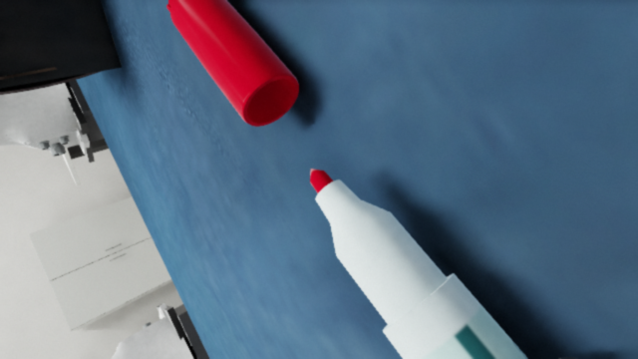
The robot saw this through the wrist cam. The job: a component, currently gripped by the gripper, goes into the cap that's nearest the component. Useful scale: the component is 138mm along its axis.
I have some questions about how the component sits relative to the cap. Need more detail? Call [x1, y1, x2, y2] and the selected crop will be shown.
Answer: [150, 40, 420, 310]
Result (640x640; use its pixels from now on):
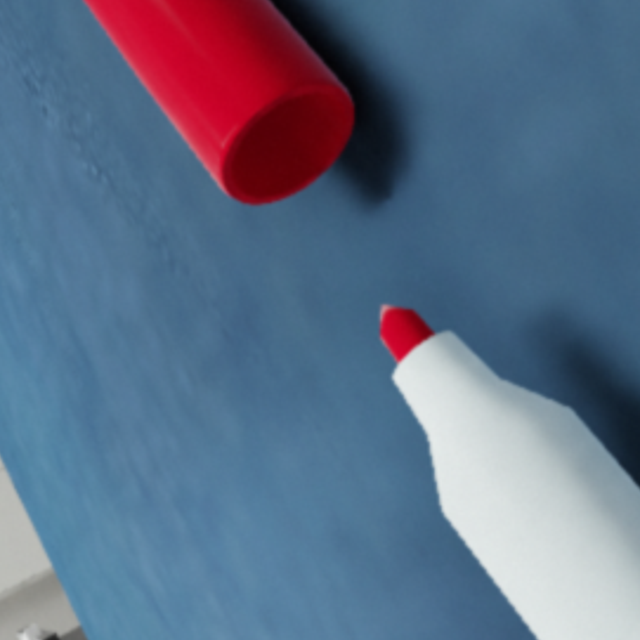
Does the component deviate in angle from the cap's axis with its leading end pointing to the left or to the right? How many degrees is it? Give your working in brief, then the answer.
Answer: Leading end at (381, 304)
30 mm back along its center line: (597, 573)
If it were straight, that would be at (594, 575)
The difference has a component of 3.7 px to the right
At about 12.41 px/mm, that's 3.7 / 12.41 = 0.3 mm
Its tail end leans asin(0.3 / 30) = 1° that way, so its leading end points to the left
Answer: left, 1°
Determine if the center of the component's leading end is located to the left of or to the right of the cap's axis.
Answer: left
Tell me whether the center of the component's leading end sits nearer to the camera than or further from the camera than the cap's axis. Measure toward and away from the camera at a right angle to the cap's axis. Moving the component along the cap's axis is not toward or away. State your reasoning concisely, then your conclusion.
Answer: Leading end at (381, 304), cap at (290, 147)
Gap along the axis ≈ 22.5 mm
Pushed straight in, it lands at (255, 144)
Its miss has a component of 24.3 px nearer to the camera
Scale that way ≈ 5.67 px/mm
Offset = 24.3 / 5.67 = 4.3 mm
Answer: nearer
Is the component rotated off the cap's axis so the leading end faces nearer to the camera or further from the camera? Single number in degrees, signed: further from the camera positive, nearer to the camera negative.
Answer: 0
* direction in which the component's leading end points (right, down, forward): [-0.59, -0.73, 0.35]
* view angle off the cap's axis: 56°
